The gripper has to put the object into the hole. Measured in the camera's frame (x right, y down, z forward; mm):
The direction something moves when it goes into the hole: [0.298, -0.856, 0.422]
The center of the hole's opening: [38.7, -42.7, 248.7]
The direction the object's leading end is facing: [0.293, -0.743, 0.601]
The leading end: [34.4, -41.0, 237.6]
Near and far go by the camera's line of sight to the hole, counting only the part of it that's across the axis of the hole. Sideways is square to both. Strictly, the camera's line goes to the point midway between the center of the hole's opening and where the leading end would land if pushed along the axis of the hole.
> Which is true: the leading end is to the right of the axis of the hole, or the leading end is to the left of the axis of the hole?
Left
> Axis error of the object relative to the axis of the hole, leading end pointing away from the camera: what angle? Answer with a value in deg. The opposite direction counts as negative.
+12
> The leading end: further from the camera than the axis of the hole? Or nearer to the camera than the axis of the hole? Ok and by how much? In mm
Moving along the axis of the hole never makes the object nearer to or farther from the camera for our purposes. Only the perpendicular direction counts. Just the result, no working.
Nearer, 9.1 mm
